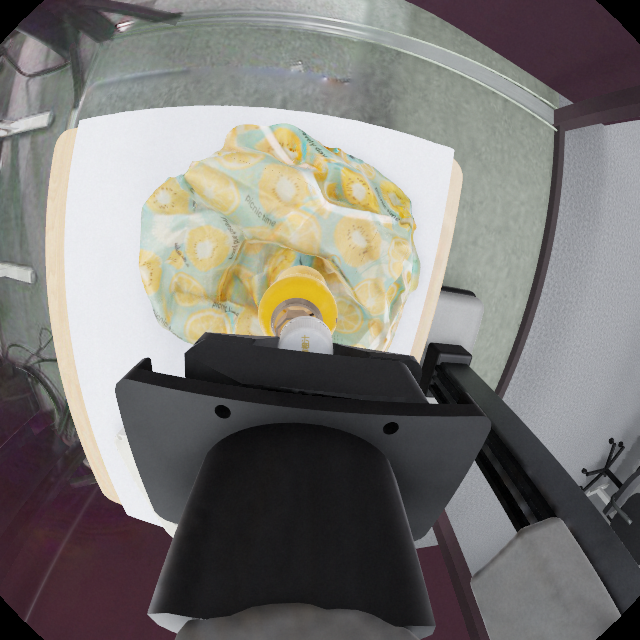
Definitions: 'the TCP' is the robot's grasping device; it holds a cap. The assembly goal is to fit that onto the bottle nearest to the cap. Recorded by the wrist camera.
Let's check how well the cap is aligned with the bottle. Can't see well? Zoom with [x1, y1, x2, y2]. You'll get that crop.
[250, 290, 350, 390]
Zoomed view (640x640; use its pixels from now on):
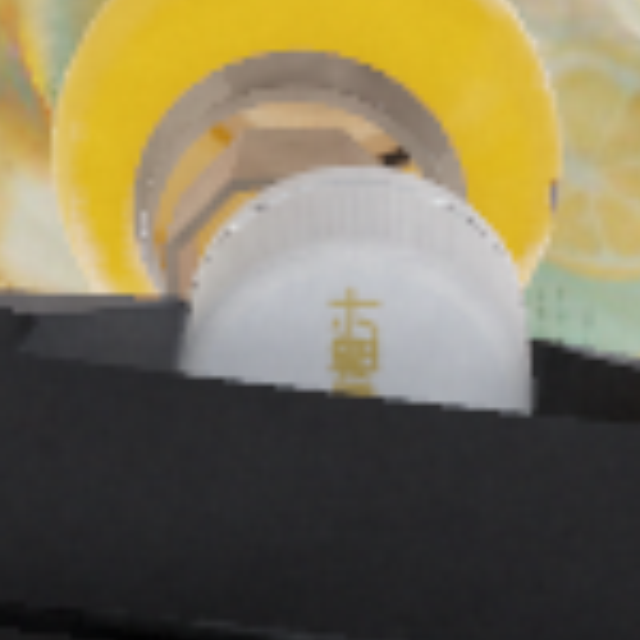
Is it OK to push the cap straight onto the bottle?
No. Move the cap 6.6 mm to the left and 0.7 mm away from the viewer. Then slide it straight on.
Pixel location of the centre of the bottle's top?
[289, 295]
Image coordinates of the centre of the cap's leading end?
[356, 323]
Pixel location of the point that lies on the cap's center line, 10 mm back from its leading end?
[355, 369]
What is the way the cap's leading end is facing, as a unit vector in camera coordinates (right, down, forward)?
[-0.03, -0.34, 0.94]
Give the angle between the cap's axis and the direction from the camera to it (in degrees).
24
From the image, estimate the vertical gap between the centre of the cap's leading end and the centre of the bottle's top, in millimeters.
7.3
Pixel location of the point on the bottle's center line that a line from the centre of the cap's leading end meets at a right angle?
[285, 324]
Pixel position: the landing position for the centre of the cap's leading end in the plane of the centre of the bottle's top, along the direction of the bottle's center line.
[357, 294]
